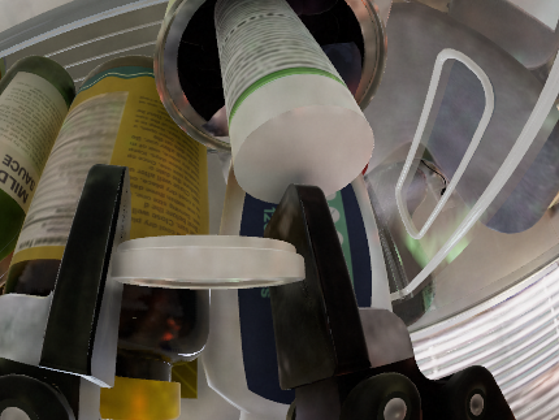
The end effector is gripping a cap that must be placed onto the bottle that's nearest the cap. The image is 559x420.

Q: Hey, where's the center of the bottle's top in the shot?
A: (306, 163)

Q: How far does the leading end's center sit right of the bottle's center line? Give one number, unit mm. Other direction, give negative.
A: -21.0

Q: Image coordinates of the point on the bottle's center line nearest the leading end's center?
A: (325, 228)

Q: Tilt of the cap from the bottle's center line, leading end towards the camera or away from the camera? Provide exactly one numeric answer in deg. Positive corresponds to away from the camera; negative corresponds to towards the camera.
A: -16

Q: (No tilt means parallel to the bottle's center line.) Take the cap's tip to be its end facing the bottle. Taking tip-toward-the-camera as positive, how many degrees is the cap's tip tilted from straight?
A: 16 degrees

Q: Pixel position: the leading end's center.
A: (206, 253)

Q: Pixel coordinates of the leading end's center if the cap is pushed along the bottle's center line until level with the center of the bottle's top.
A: (205, 188)

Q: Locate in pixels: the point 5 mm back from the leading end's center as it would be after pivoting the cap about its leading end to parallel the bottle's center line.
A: (207, 279)

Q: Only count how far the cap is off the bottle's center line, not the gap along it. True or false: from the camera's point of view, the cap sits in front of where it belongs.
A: False

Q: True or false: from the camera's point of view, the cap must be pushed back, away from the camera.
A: False

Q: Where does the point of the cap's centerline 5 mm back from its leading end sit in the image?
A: (206, 280)
